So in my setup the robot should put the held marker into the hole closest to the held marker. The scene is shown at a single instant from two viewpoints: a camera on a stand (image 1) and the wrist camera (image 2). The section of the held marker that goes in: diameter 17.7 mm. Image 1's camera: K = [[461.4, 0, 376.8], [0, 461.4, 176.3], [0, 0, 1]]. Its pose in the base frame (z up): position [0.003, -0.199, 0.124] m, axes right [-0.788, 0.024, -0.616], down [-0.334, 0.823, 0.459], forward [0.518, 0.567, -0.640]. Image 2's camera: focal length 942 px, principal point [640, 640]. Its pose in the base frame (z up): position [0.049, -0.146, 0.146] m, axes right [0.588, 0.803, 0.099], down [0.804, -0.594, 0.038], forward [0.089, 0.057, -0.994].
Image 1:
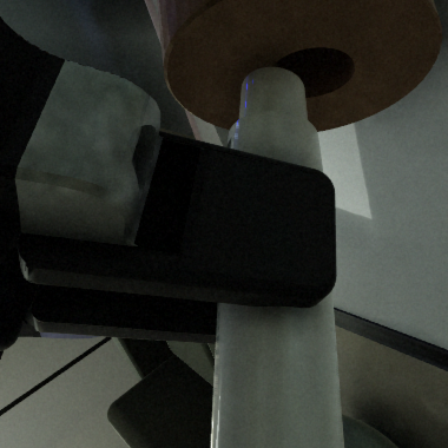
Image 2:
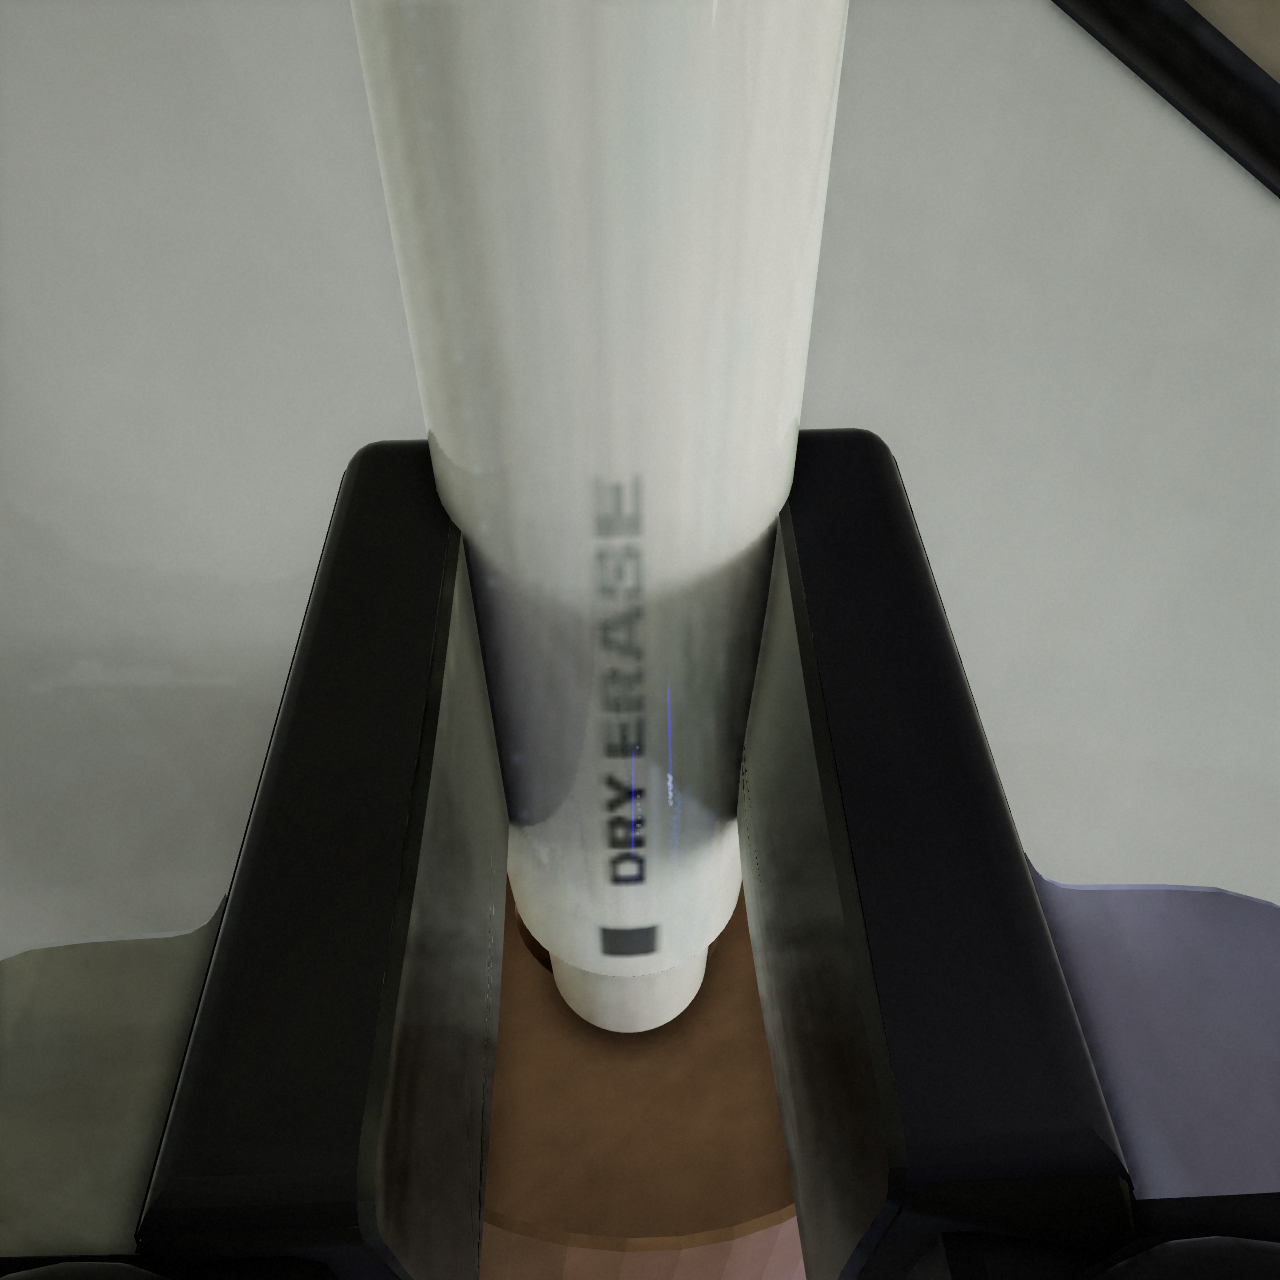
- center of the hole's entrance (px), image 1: [312, 74]
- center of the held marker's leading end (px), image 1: [273, 87]
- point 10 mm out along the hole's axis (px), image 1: [320, 112]
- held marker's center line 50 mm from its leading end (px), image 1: [276, 320]
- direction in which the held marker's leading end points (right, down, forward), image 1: [-0.13, -0.84, 0.53]
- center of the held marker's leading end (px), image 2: [629, 962]
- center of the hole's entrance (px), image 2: [618, 910]
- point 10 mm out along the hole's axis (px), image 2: [631, 834]
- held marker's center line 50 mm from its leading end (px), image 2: [615, 470]
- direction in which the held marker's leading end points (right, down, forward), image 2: [0.01, 0.74, 0.68]
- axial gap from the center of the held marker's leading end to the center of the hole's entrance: 4.2 mm
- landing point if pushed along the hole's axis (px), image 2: [623, 994]
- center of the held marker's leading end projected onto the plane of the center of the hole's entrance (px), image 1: [270, 70]

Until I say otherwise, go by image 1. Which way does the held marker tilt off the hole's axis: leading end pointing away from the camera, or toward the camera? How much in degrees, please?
away, 13°

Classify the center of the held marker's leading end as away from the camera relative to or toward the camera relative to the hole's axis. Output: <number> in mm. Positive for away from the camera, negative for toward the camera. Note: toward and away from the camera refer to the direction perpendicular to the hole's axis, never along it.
-4.3

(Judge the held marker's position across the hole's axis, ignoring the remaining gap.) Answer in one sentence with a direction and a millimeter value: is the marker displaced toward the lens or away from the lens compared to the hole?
It is displaced 4.3 mm toward the lens.

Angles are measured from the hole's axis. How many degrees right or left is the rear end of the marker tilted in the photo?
6° left.

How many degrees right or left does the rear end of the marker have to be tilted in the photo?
6° right.

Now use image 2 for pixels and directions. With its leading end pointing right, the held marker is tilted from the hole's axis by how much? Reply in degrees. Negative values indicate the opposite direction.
6

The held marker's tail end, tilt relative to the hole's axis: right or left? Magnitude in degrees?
left, 6°

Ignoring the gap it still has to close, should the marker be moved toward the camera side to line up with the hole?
No
